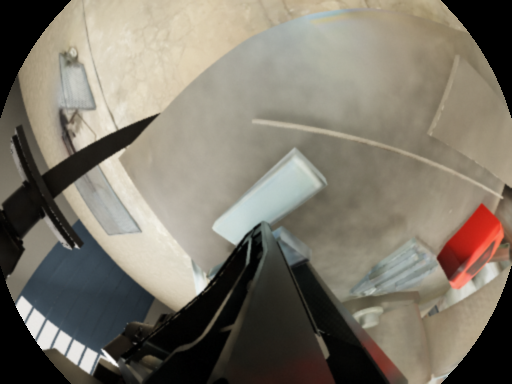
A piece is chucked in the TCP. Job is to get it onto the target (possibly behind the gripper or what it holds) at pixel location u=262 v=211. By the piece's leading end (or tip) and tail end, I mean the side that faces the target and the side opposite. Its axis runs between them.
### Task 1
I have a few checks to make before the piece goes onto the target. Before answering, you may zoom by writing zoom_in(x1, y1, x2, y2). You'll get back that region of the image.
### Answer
zoom_in(170, 100, 400, 330)
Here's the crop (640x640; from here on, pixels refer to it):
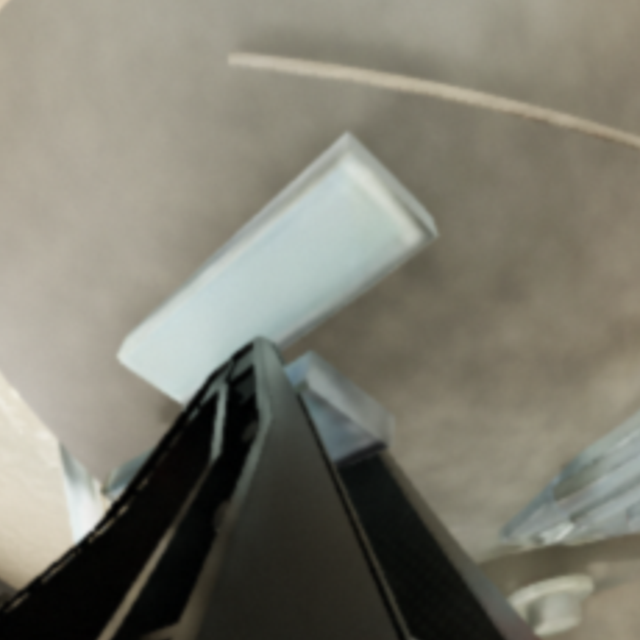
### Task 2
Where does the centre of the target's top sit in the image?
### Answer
(256, 309)
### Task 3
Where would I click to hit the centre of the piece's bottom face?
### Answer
(226, 453)
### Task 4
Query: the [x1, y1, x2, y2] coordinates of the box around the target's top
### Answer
[114, 145, 442, 413]
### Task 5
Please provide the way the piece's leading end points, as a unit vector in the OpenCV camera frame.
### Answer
[0.23, -0.54, 0.81]
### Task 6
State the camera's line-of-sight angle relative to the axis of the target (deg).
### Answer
40 deg
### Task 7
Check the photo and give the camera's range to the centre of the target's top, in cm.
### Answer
8.2 cm
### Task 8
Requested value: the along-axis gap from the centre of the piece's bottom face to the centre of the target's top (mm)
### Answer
10 mm
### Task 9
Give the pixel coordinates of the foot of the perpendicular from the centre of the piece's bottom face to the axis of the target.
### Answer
(247, 351)
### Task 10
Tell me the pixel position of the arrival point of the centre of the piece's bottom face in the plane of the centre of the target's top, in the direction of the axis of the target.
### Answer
(234, 413)
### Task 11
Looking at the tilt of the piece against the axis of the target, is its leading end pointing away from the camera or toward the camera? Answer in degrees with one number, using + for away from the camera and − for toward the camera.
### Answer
-1
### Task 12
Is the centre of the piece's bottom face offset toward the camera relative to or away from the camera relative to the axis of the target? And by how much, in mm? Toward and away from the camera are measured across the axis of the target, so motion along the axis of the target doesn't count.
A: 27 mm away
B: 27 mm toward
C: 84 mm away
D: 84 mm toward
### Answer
A
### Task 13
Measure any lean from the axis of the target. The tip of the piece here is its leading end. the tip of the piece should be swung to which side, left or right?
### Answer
left
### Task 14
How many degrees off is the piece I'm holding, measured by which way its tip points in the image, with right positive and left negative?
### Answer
4°
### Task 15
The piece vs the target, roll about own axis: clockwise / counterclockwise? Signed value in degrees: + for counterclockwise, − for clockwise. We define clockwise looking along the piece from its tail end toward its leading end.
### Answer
1
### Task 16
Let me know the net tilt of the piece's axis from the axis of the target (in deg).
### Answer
5 deg
